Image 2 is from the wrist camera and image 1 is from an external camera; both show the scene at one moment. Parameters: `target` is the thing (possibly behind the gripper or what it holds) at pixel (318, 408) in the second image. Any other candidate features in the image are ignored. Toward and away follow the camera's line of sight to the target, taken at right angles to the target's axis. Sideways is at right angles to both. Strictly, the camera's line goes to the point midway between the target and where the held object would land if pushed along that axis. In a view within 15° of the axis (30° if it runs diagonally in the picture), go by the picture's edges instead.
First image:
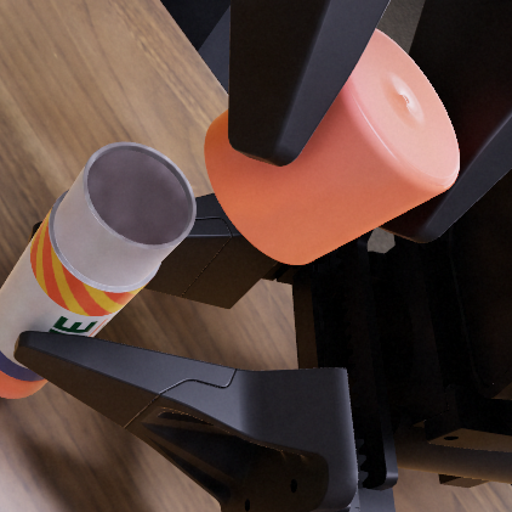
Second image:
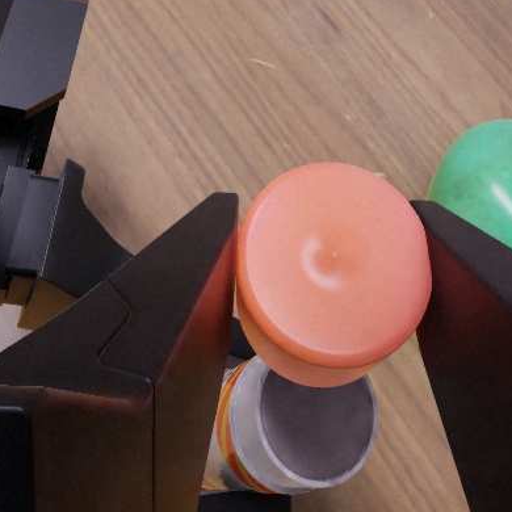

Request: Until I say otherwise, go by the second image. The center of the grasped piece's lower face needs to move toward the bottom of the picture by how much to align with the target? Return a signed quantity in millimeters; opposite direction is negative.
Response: 17
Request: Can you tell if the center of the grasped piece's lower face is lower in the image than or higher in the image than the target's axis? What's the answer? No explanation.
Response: Higher
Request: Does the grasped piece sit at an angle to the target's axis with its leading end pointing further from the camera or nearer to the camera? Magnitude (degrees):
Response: 13 degrees further
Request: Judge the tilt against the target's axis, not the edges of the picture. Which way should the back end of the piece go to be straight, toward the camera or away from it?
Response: Away from the camera, by 13°.
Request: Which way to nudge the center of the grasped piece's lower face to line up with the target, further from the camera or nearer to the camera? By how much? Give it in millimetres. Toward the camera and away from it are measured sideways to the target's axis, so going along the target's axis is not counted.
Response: 3 mm further
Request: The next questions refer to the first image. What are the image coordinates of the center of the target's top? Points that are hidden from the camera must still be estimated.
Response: (141, 193)
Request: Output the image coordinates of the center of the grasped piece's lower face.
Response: (267, 187)
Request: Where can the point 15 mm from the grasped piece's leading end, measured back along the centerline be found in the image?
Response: (343, 137)
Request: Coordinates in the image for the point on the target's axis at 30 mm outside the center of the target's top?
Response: (217, 97)
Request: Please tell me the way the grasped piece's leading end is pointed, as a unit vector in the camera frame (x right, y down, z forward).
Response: [-0.58, 0.40, 0.71]
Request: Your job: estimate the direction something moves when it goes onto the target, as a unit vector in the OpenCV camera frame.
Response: [-0.36, 0.44, 0.82]
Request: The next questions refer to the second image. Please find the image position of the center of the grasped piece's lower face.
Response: (318, 292)
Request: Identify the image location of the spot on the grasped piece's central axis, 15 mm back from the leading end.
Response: (327, 271)
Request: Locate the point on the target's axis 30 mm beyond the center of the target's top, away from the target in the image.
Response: (381, 391)
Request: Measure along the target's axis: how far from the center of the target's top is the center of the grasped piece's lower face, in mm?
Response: 28 mm
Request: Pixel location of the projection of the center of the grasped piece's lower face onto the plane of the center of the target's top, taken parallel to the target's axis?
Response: (272, 324)
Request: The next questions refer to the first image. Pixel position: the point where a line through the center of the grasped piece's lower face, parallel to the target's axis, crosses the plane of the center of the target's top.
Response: (185, 265)
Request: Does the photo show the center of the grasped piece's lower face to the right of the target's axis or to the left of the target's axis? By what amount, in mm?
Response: 16 mm right
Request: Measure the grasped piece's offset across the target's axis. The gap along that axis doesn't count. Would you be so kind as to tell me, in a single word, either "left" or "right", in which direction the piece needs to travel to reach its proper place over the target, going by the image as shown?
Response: left
